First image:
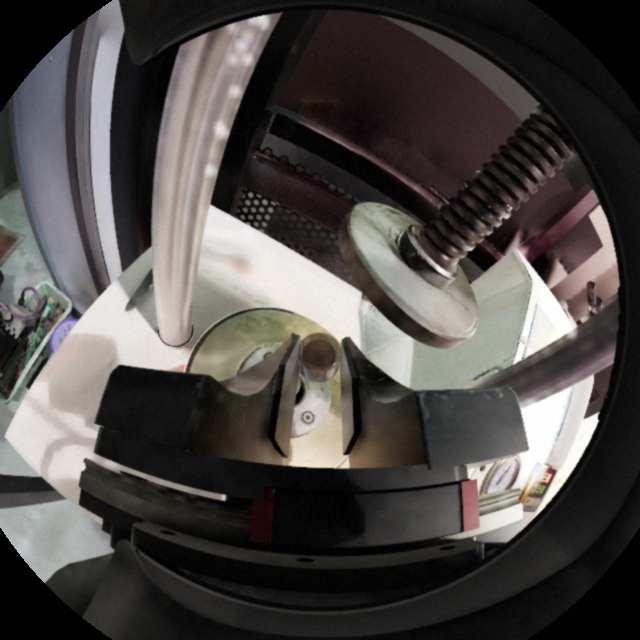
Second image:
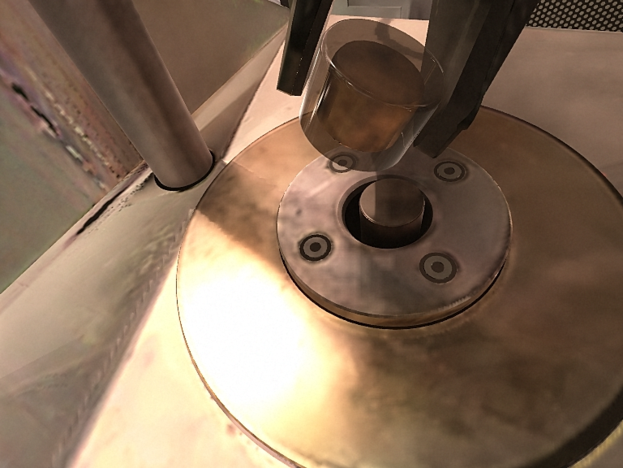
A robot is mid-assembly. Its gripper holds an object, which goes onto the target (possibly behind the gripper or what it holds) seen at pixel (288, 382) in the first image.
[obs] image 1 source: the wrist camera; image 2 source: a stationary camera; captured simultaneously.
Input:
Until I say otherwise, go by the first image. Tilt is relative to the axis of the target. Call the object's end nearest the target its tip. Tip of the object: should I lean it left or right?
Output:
Left.

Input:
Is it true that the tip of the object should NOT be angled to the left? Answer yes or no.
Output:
no

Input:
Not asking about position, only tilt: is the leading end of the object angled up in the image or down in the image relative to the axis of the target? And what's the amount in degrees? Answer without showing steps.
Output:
2° down

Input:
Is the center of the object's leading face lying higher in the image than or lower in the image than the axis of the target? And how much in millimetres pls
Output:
4.0 mm higher

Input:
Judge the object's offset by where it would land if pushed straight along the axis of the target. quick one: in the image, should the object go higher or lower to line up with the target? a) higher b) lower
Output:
b
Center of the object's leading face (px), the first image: [318, 364]
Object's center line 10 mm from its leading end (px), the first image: [318, 356]
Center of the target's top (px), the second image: [391, 200]
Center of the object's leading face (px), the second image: [353, 128]
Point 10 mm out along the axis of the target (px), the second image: [392, 175]
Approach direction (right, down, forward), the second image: [0.15, 0.58, 0.80]
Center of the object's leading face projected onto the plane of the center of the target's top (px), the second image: [358, 210]
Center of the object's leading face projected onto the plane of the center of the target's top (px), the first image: [301, 378]
